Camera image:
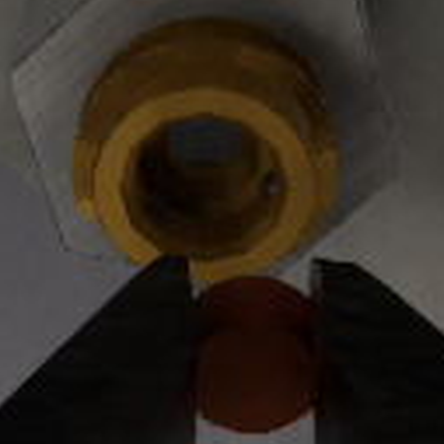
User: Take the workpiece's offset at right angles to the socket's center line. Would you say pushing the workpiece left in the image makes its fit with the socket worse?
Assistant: No

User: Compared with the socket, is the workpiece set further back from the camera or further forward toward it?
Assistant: Further back

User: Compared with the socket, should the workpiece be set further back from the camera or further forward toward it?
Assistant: Further forward

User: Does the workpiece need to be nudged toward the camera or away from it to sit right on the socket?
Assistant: Toward it
